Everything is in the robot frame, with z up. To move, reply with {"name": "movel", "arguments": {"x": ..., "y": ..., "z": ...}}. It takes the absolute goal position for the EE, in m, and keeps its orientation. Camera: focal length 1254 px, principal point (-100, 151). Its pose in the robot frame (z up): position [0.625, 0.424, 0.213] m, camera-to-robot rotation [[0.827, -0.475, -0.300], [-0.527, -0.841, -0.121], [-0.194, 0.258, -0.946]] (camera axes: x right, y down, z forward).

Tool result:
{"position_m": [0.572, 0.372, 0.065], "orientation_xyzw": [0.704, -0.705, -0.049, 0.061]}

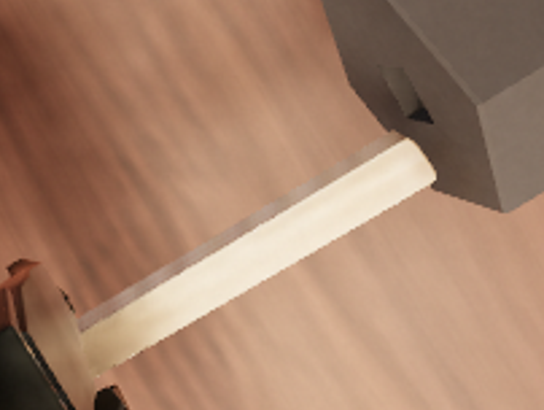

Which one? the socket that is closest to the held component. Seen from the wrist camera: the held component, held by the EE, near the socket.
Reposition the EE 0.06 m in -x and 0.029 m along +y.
{"name": "movel", "arguments": {"x": 0.512, "y": 0.401, "z": 0.065}}
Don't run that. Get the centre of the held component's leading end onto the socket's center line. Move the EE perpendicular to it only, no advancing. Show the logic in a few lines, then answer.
Now at [0.572, 0.372, 0.065]
Move by [-0.001, 0.006, -0.002]
x: 0.572 - 0.001 = 0.571
y: 0.372 + 0.006 = 0.378
z: 0.065 - 0.002 = 0.063
So: {"name": "movel", "arguments": {"x": 0.571, "y": 0.378, "z": 0.063}}
